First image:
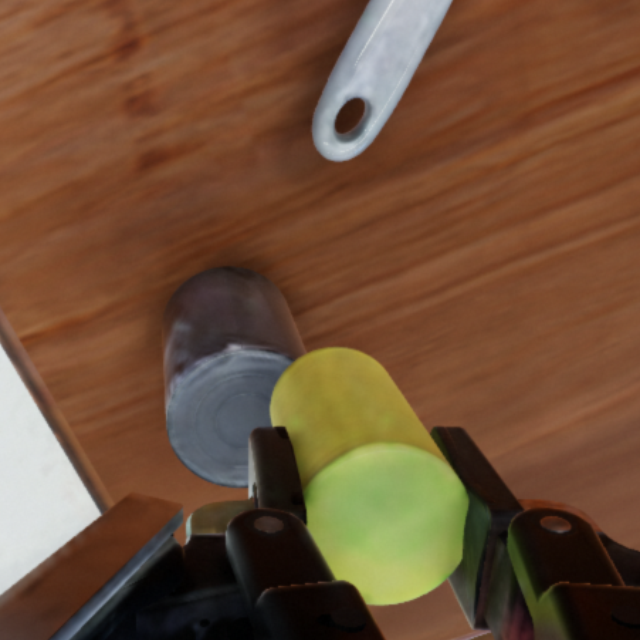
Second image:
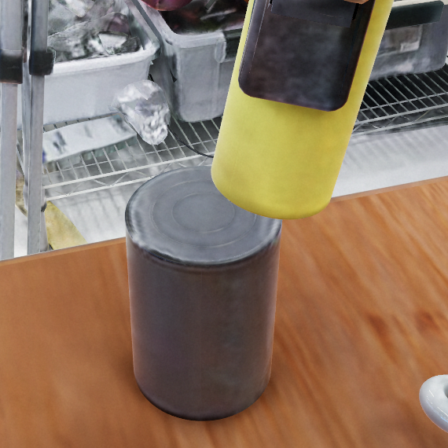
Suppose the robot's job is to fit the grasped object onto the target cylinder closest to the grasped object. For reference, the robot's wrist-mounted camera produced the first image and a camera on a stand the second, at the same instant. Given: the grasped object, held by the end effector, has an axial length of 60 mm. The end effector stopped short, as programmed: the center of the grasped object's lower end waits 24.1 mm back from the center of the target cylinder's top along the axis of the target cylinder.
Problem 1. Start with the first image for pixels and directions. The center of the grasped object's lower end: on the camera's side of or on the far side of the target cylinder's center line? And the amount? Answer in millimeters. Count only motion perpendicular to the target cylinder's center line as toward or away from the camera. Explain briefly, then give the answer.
The first image: leading end at (333, 406), target cylinder at (246, 422)
The second image: leading end at (270, 183), target cylinder at (203, 211)
Let g be the gap along the axis, d the offset away from the first image's camera, and s the offset to the right in the first image
s ≈ 21.6 mm
In the first image it looks 0.6 mm out along the axis: 0.52 g + 0.85 d - 0.08 s = 0.6
In the second image it looks 6.9 mm out along the axis: 0.78 g - 0.12 d - 0.62 s = 6.9
Solving: g = 24.2 mm, d = -12.0 mm
Answer: 12.0 mm to the camera's side
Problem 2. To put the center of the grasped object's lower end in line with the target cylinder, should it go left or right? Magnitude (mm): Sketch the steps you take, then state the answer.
Leading end at (333, 406), target cylinder at (246, 422)
Gap along the axis ≈ 24.1 mm
Pushed straight on, it lands at (314, 360)
Its miss has a component of 82.5 px right
Scale that way ≈ 3.81 px/mm
Offset = 82.5 / 3.81 = 21.7 mm
Answer: 21.7 mm left
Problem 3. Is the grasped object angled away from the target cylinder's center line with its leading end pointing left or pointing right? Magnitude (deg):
1° right
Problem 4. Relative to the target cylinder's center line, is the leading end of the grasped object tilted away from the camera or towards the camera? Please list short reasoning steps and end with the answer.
If it were straight, the grasped object would be seen about 32° from end-on
It's seen about 22° from end-on
Its rear end leans 32 - 22 = 10° towards the camera, so its leading end points away from the camera
Answer: Away
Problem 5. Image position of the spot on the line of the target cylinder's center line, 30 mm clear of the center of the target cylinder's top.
(260, 487)
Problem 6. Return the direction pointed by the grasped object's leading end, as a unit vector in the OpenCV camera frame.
[0.01, -0.29, 0.96]
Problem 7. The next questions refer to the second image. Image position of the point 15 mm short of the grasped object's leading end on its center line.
(284, 130)
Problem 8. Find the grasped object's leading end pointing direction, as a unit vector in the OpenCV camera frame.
[-0.19, 0.83, 0.52]
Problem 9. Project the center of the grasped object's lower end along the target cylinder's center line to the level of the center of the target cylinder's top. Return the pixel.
(265, 258)
